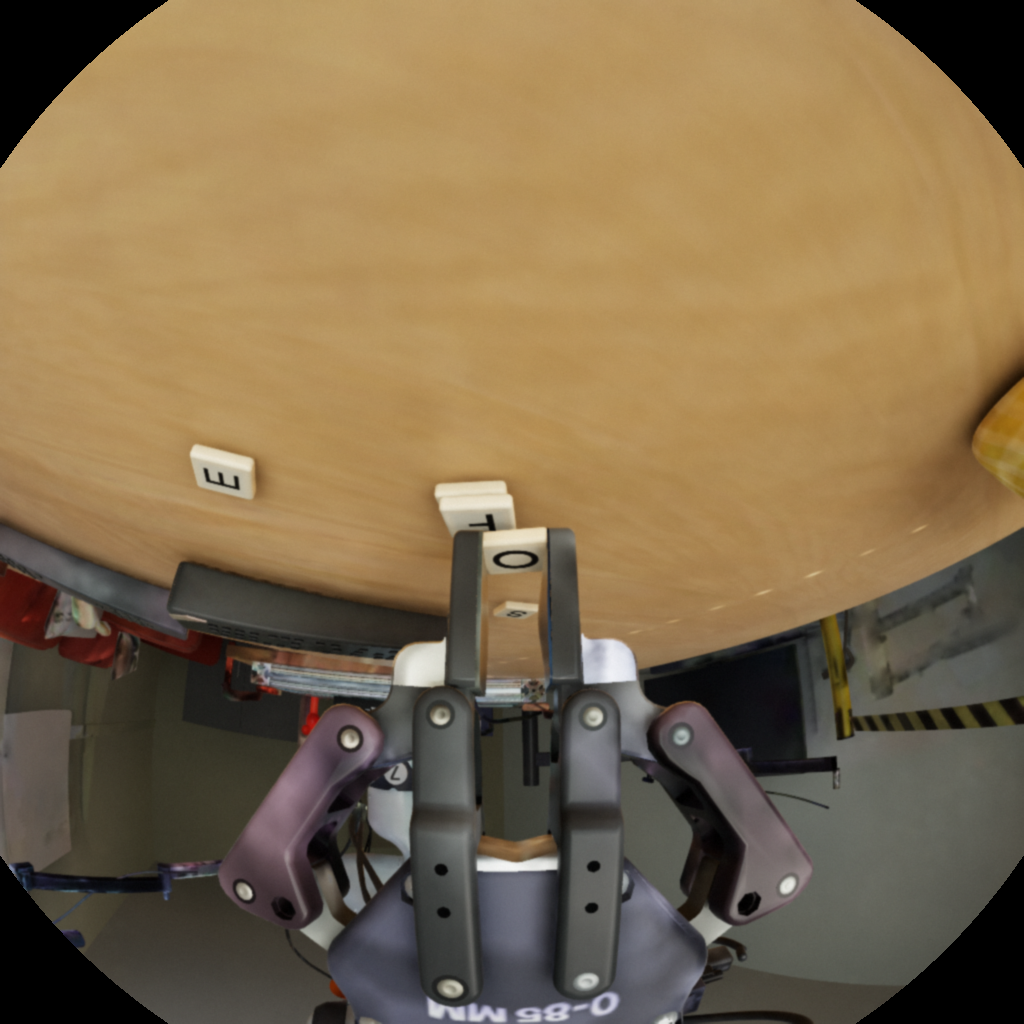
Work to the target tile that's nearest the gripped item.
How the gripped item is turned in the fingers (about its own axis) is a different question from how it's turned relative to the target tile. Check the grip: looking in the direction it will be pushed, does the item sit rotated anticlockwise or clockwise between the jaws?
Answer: It sits rotated anticlockwise between the jaws.

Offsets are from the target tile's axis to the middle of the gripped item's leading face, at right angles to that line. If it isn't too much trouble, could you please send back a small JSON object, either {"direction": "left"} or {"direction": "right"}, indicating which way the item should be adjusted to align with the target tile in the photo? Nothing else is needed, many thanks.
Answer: {"direction": "left"}

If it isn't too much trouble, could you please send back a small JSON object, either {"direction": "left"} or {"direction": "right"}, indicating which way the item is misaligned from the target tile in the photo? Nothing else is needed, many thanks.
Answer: {"direction": "right"}

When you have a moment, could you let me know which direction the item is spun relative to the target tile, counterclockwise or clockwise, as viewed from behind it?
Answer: Counterclockwise

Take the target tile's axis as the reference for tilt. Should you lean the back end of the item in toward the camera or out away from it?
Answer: away

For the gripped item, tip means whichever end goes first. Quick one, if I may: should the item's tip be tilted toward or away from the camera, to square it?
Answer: Toward
